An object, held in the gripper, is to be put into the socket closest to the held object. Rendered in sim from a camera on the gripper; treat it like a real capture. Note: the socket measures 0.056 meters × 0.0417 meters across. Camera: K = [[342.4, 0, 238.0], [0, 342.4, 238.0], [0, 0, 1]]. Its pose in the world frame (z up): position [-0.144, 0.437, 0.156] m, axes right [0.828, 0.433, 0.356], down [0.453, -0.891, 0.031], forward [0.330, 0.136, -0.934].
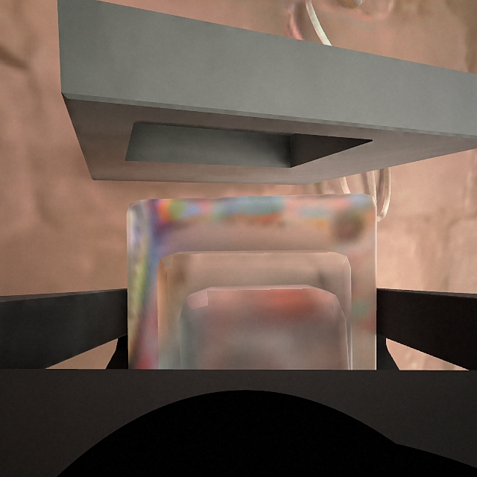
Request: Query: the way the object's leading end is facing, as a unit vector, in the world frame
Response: [-0.48, 0.88, -0.04]
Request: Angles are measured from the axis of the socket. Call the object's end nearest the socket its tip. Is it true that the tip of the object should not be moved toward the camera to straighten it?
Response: No
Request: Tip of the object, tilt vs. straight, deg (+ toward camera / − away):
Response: -2°
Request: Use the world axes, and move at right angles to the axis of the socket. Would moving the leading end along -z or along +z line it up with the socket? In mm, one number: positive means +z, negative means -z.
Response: -1.2
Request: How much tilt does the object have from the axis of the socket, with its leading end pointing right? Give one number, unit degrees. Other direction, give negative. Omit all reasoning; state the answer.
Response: -1
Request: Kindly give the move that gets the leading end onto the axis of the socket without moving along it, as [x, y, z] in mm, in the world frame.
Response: [-2.3, -1.3, -1.2]
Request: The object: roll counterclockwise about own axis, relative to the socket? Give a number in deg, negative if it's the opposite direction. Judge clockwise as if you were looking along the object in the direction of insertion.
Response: 22
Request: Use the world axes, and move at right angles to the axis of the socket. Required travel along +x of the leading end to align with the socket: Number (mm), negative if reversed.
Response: -2.3
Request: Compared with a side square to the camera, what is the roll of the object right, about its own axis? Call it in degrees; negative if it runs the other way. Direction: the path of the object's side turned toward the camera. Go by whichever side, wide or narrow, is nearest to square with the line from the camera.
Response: 1
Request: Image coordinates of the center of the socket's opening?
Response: (237, 151)
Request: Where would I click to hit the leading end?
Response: (249, 203)
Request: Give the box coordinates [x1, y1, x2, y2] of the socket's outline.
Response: [124, 119, 375, 167]
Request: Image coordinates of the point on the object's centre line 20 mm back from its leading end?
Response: (251, 277)
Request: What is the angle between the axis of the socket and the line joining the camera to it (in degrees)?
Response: 78
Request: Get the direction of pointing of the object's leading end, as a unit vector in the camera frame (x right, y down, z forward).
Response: [-0.03, -1.00, -0.01]
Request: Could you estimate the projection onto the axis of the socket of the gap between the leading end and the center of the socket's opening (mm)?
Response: 14.1
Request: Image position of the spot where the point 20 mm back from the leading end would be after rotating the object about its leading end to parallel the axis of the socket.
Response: (250, 277)
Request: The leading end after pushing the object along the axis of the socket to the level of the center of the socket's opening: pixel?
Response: (248, 151)
